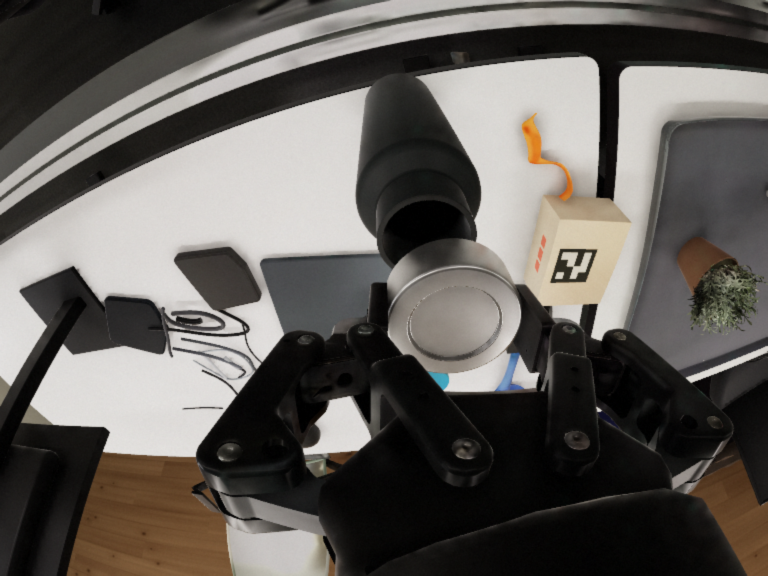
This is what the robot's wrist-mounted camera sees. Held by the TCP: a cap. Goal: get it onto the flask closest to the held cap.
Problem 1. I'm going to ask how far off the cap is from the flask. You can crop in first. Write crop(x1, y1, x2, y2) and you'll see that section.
crop(360, 150, 580, 370)
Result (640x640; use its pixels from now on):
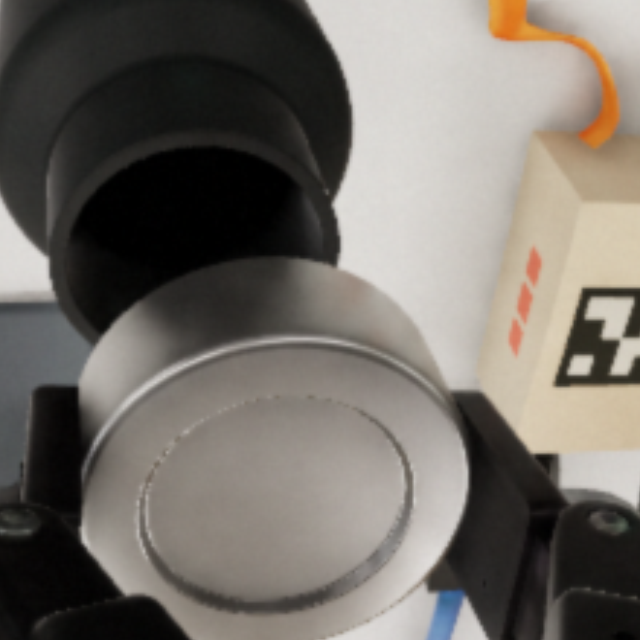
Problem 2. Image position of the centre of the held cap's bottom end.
(257, 421)
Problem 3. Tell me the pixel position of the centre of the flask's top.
(195, 262)
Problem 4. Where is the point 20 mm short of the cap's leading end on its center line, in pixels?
(276, 505)
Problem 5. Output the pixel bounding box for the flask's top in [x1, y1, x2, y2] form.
[49, 130, 340, 375]
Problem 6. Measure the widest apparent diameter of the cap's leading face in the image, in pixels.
369 px
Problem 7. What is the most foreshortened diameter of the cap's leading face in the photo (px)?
299 px
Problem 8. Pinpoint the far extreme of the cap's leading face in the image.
(281, 555)
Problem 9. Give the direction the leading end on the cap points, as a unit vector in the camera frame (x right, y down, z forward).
[0.00, -0.56, 0.83]
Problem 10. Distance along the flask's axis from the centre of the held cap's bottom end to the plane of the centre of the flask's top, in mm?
27.2 mm
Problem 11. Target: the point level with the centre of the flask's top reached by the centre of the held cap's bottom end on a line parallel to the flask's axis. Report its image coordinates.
(234, 314)
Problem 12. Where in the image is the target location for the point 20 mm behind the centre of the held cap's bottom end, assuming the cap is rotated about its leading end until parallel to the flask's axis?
(277, 517)
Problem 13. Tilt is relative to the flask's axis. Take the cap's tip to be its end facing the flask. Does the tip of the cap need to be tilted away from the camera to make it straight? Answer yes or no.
no
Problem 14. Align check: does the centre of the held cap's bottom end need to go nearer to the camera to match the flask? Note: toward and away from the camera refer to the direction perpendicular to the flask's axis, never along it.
Yes
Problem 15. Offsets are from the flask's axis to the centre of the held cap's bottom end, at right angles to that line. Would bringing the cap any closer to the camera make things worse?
No
